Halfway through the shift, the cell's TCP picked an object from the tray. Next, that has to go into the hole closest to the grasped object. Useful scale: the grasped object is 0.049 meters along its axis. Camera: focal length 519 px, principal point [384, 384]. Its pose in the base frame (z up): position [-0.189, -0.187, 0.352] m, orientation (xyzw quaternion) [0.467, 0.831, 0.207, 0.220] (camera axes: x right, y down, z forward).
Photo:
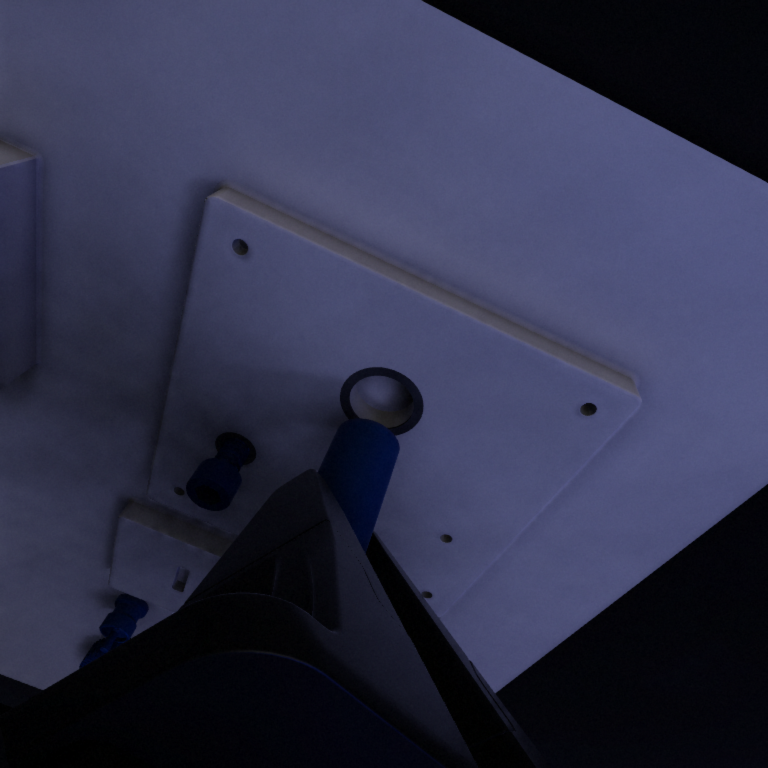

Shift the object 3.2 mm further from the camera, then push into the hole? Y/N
No. That move goes the wrong way. Tilt the object's tail end 4° to the right and 8° nearer to the camera, pivoting on its leading end. Shift the object 3.2 mm nearer to the camera. Then push it straight in.
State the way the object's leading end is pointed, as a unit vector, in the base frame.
[-0.16, 0.02, -0.99]
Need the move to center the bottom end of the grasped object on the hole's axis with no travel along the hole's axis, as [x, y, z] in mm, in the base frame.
[-3.2, -0.5, 0.0]
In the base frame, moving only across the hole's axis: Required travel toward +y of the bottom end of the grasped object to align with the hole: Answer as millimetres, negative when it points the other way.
-0.5
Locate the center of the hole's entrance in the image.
[381, 403]
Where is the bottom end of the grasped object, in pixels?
[368, 440]
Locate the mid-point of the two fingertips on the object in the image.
[333, 512]
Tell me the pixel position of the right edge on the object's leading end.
[399, 451]
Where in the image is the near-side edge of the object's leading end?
[374, 419]
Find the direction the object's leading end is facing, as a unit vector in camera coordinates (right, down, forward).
[0.26, -0.64, 0.72]
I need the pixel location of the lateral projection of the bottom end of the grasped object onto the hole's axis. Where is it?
[372, 431]
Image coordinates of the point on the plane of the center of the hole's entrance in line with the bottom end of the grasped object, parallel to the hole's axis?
[377, 412]
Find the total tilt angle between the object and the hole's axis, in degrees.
9°
